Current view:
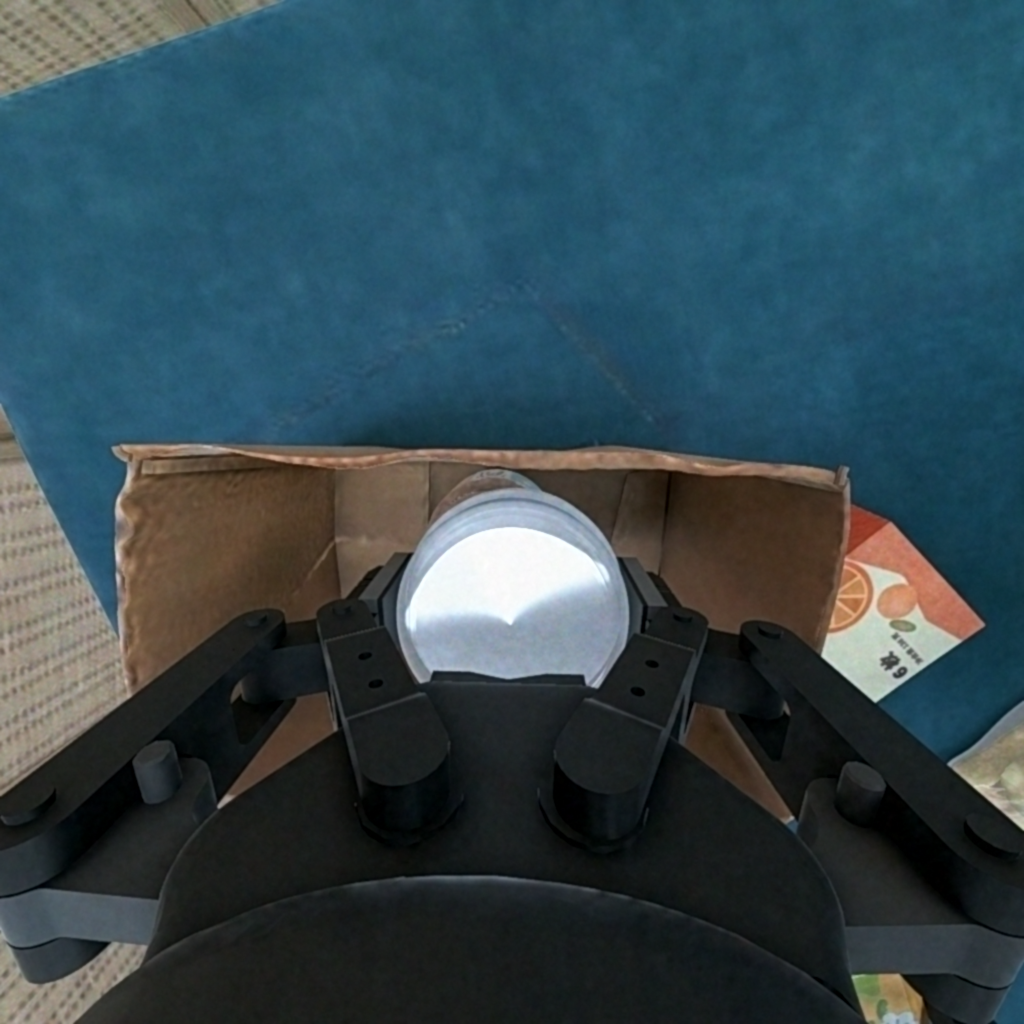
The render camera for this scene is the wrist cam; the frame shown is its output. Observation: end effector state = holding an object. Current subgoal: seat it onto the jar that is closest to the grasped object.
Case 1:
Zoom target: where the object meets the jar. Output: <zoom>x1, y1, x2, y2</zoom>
<zoom>250, 360, 650, 760</zoom>
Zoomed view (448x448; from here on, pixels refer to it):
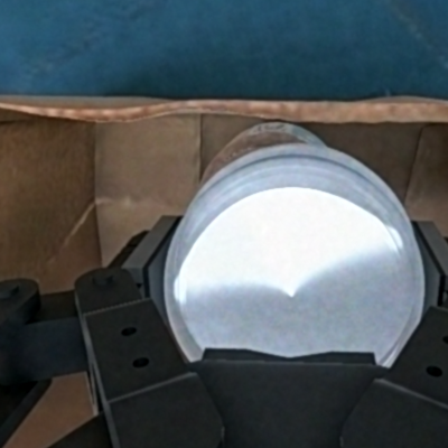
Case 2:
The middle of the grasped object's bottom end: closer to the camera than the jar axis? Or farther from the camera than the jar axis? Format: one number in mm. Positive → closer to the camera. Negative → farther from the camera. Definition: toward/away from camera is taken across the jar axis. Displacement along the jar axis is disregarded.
7.9
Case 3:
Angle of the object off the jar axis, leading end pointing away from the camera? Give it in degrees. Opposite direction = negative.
7
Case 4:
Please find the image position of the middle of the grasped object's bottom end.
[296, 254]
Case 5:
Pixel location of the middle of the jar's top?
[268, 216]
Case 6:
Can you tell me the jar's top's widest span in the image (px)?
140 px
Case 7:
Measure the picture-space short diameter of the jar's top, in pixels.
133 px
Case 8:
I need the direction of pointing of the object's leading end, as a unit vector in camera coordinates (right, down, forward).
[0.03, -0.09, 0.99]
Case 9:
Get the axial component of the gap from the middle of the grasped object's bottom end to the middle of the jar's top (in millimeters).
57.4 mm
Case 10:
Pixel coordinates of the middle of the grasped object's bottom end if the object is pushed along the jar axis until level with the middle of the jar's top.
[300, 204]
